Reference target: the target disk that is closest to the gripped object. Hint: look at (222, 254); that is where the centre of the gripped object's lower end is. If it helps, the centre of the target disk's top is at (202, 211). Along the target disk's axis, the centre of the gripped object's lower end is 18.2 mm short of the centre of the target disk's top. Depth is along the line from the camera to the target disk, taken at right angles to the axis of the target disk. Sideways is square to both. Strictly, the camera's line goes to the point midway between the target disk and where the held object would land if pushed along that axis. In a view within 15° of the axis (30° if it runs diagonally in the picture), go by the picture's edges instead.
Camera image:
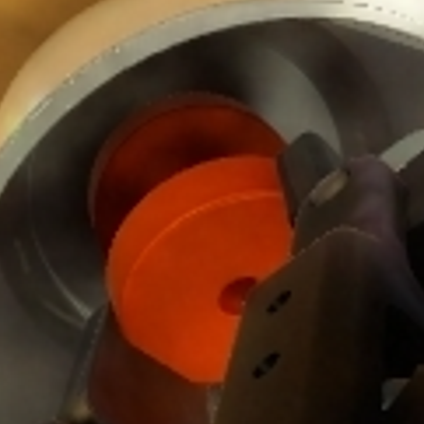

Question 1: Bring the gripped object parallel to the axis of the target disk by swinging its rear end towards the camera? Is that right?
yes

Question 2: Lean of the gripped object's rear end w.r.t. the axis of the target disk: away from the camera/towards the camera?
away
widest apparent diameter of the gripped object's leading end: 239 px
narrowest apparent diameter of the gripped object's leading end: 176 px
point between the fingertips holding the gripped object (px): (241, 272)
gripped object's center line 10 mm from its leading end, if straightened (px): (237, 281)
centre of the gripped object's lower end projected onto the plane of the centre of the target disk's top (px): (197, 213)
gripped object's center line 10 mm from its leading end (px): (242, 296)
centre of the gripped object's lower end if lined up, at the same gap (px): (226, 253)

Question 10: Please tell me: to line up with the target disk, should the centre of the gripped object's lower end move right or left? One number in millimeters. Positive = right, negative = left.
0.7

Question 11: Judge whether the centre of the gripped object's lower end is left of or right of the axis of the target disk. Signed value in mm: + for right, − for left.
-0.7
